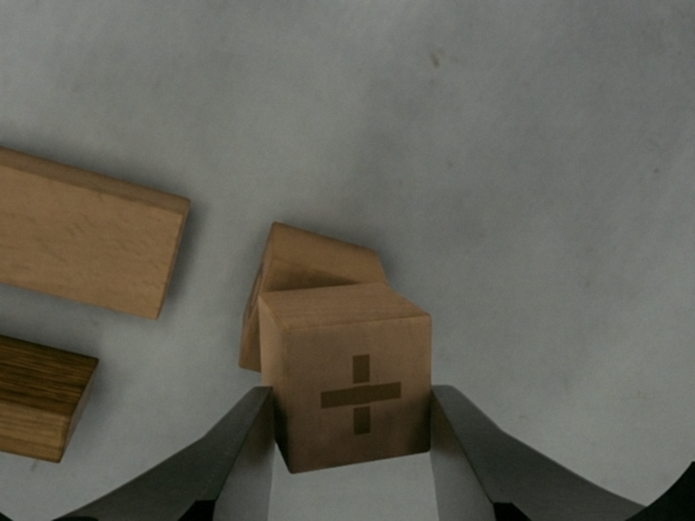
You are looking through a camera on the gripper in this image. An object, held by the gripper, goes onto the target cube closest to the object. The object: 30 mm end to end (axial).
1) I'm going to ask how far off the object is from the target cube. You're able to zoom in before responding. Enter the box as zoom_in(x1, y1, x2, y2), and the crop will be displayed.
zoom_in(170, 190, 460, 480)
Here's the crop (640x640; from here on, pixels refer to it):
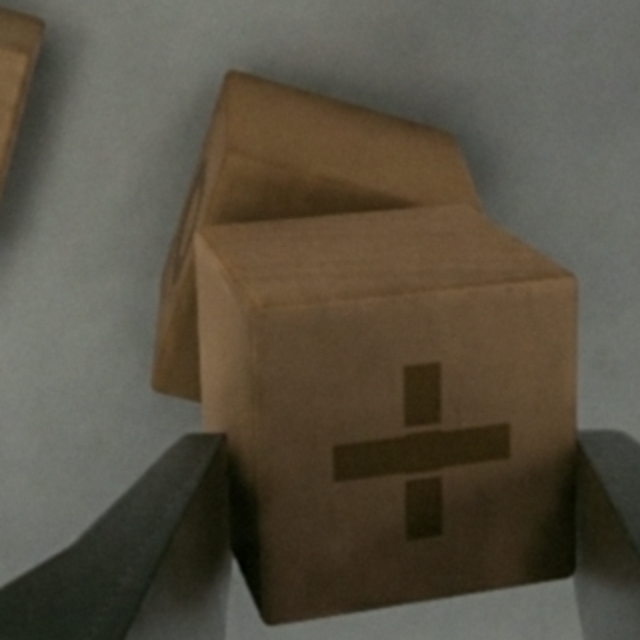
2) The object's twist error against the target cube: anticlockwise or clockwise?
The twist error is anticlockwise.
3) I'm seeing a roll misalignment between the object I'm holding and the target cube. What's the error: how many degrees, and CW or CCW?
18° CCW
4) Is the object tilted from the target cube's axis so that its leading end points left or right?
left
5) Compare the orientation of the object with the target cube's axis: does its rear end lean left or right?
right
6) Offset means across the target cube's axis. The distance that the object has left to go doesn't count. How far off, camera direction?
2.1 mm too far from the camera.
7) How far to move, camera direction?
2.1 mm toward the camera.
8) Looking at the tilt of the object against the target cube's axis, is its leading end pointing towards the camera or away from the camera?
away
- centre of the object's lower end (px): [337, 347]
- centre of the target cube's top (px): [319, 310]
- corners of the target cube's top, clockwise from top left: [225, 149], [494, 224], [404, 457], [146, 394]
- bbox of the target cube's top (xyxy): [146, 149, 494, 457]
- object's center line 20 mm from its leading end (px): [391, 412]
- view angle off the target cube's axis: 27 deg
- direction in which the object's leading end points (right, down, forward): [-0.29, -0.19, 0.94]
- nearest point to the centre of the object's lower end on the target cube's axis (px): [321, 332]
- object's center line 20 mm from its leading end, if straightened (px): [351, 447]
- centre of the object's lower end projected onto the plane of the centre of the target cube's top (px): [334, 325]
